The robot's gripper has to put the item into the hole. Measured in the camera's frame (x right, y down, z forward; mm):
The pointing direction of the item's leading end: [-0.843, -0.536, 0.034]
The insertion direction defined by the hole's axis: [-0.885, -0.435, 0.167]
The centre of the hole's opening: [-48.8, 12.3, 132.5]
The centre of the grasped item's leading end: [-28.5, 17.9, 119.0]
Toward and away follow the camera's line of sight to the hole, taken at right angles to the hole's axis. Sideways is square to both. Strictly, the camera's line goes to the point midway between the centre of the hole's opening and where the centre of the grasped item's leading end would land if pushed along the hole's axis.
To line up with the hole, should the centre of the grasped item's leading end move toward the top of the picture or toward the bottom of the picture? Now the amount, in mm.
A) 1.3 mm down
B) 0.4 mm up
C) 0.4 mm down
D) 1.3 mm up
A
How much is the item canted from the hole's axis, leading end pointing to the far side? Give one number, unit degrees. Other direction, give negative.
-9
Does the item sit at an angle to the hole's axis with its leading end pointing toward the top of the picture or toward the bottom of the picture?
Up
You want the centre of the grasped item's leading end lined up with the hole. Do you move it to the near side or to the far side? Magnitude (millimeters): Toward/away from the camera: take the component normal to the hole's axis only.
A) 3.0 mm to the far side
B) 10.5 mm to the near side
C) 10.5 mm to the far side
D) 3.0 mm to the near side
C
